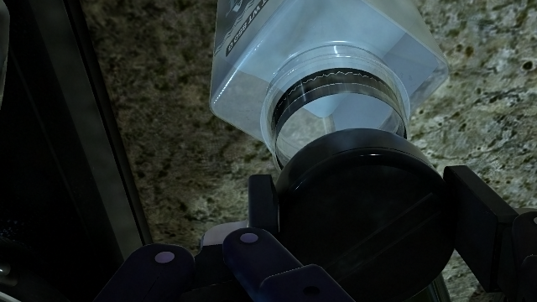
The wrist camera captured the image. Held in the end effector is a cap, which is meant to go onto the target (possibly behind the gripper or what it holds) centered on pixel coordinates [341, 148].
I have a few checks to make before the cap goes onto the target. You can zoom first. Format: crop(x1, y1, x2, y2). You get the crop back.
crop(200, 20, 480, 300)
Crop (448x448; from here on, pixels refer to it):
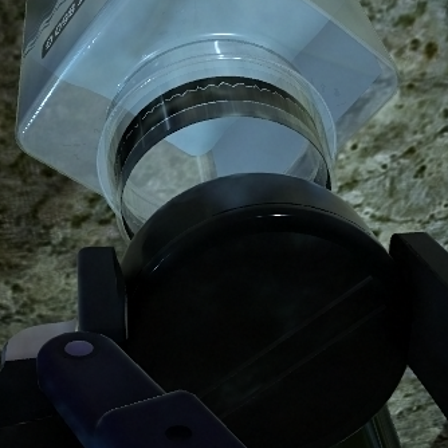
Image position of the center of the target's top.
(225, 204)
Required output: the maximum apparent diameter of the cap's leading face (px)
272
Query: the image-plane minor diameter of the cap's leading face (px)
234
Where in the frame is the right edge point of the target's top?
(338, 179)
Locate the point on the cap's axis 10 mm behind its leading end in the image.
(257, 322)
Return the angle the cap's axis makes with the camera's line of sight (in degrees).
31
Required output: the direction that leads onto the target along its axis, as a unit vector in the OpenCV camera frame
[-0.04, -0.64, 0.77]
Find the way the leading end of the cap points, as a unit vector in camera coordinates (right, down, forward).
[-0.04, -0.39, 0.92]
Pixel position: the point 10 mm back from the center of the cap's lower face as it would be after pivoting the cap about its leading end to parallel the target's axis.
(255, 334)
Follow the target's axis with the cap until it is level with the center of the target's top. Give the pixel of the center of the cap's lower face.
(231, 224)
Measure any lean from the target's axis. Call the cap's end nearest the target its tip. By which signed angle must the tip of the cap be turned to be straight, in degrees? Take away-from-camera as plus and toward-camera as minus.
-16°
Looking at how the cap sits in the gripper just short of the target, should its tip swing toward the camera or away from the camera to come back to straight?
Its tip should swing 16° toward the camera.
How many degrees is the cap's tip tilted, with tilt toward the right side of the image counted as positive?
-4°
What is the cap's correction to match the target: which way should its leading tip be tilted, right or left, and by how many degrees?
Right, 4 degrees
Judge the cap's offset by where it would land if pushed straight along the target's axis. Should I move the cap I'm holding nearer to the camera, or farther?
I should move it nearer.
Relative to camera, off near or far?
Far
